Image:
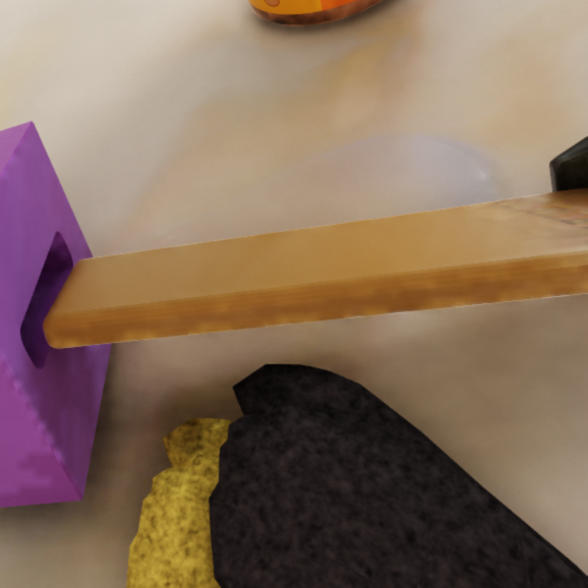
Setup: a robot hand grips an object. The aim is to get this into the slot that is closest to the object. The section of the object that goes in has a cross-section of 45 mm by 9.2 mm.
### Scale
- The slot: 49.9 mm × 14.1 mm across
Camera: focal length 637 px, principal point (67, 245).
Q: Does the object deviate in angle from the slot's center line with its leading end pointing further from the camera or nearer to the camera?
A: nearer
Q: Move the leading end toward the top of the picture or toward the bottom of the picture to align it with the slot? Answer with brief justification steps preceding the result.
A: Leading end at (61, 300), slot at (50, 294)
Gap along the axis ≈ 2.2 mm
Pushed straight in, it lands at (54, 302)
Its miss has a component of 8.5 px toward the bottom of the picture
Scale that way ≈ 3.63 px/mm
Offset = 8.5 / 3.63 = 2.3 mm
=> up
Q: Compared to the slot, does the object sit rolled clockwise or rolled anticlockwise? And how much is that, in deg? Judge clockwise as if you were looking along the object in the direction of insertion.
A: clockwise, 14°
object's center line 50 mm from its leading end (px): (247, 277)
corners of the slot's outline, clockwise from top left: (57, 225), (74, 262), (40, 377), (17, 335)
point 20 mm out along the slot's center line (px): (118, 279)
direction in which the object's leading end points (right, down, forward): [-0.95, 0.14, 0.27]
